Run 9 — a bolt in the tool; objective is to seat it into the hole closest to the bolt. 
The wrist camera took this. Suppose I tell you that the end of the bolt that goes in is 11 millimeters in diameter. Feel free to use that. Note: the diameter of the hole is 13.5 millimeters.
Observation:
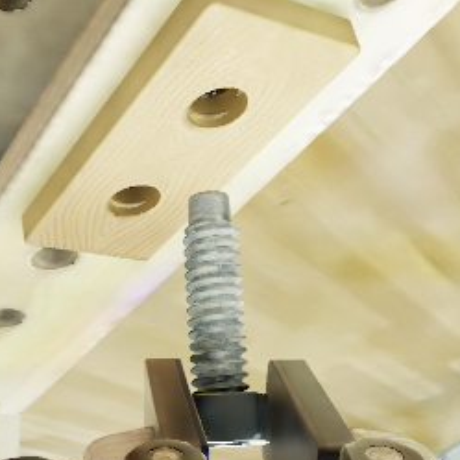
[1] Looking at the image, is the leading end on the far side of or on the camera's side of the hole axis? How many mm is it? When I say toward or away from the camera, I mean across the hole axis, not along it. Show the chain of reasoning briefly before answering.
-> Leading end at x=208, y=196, hole at x=218, y=109
Gap along the axis ≈ 25.3 mm
Pushed straight in, it lands at x=184, y=100
Its miss has a component of 19.0 px towards the camera
Scale that way ≈ 2.86 px/mm
Offset = 19.0 / 2.86 = 6.6 mm
Answer: camera's side, 6.6 mm
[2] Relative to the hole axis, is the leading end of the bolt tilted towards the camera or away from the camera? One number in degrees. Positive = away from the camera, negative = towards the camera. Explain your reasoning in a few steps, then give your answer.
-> If it were straight, the bolt would be seen about 58° from end-on
It's seen about 71° from end-on
Its rear end leans 71 - 58 = 13° away from the camera, so its leading end points towards the camera
Answer: -13
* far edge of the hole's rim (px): x=222, y=127
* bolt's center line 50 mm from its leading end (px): x=223, y=440
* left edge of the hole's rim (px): x=188, y=118
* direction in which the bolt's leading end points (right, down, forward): [-0.03, -0.98, 0.17]
